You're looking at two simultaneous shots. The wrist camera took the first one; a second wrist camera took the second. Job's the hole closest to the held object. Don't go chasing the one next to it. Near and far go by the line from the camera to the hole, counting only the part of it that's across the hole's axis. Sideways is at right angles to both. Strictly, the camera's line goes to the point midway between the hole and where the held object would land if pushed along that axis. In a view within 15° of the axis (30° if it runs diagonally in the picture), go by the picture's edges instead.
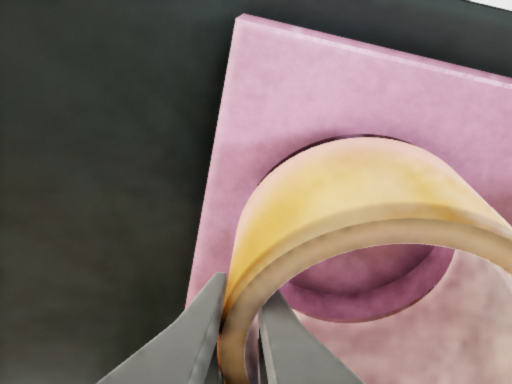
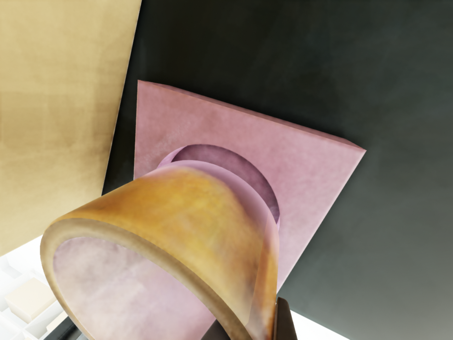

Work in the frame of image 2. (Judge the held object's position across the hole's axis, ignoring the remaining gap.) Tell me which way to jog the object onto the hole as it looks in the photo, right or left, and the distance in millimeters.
Left, 3.3 millimeters
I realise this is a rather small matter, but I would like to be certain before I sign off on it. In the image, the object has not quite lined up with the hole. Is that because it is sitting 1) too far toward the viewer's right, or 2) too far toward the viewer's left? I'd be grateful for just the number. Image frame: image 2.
1
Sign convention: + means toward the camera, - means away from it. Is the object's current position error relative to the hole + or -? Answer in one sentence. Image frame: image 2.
The error is -.
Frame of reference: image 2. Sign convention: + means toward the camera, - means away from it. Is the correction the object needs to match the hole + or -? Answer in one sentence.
The correction is +.
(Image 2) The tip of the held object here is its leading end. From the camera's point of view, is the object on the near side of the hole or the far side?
The far side.
